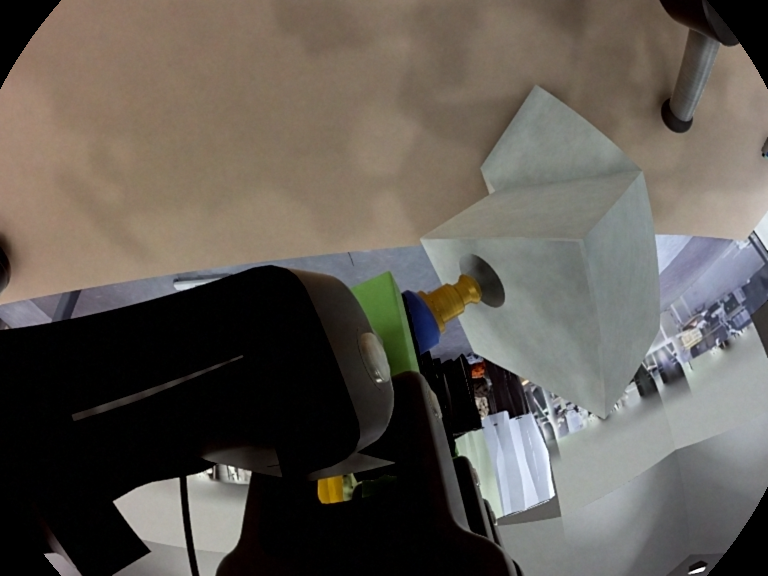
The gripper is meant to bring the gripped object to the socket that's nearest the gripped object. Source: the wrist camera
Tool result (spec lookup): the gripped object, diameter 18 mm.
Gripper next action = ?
Swing the gripped object's back end 6 degrees toward the bottom of the picture and 6 degrees toward the viewer, pivoting on its leading end. Shift the gripped object 2 mm away from the viewer. Then guide it straight in.
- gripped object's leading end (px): (474, 286)
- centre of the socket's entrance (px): (481, 281)
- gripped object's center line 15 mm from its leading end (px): (432, 311)
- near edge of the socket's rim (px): (494, 270)
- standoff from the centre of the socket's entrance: 4 mm
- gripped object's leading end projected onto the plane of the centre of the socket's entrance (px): (483, 278)
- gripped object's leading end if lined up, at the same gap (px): (472, 288)
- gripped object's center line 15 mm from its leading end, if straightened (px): (436, 314)
